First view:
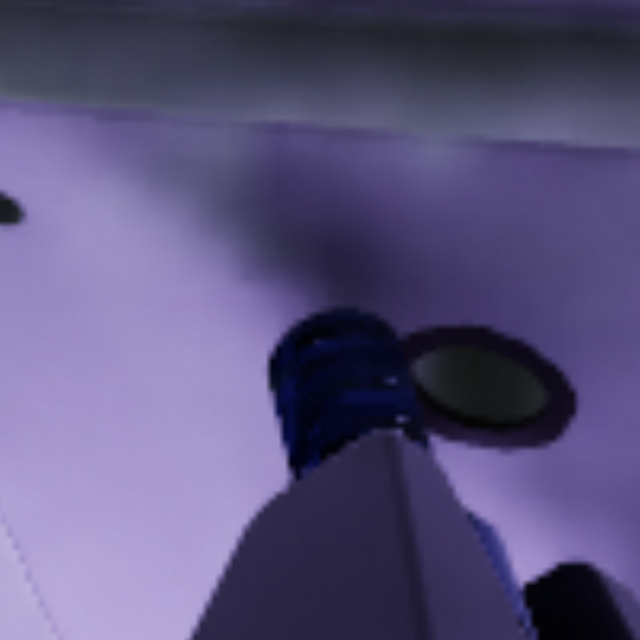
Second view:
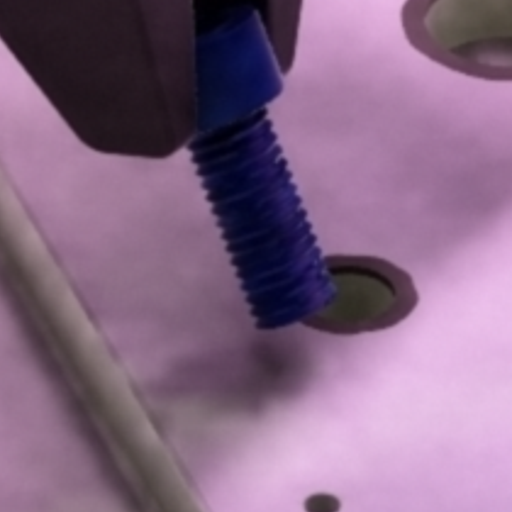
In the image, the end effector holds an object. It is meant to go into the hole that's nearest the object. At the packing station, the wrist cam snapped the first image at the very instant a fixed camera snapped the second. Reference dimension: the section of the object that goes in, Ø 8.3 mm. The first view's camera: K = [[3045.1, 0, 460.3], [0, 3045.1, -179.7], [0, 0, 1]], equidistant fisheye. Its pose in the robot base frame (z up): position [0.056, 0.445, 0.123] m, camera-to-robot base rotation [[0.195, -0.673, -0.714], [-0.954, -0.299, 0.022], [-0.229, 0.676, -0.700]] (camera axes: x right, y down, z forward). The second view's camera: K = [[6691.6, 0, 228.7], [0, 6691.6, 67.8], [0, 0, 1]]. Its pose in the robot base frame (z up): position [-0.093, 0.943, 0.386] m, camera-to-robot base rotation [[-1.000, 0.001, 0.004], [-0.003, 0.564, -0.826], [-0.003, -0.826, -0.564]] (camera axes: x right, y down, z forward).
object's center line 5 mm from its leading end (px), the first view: (347, 413)
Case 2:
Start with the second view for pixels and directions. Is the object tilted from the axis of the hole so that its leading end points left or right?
right
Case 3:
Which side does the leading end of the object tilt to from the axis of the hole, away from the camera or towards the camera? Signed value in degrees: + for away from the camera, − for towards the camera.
-21.2
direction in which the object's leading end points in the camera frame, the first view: [-0.20, -0.46, 0.87]
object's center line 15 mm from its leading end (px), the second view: (239, 163)
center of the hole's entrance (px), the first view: (478, 390)
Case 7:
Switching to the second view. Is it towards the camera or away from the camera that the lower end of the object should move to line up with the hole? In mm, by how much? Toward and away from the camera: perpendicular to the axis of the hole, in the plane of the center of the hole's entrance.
9.1 mm away
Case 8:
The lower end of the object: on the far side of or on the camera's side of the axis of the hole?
camera's side
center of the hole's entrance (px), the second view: (348, 293)
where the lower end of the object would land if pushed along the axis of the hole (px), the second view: (296, 351)
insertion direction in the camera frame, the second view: [0.00, 0.83, 0.56]
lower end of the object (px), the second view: (296, 311)
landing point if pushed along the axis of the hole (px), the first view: (353, 303)
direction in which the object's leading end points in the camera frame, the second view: [0.35, 0.91, 0.21]
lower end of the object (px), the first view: (334, 362)
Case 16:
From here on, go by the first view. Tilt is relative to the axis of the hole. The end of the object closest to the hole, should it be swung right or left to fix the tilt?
It should be swung right.
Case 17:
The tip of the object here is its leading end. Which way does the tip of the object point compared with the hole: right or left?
Left
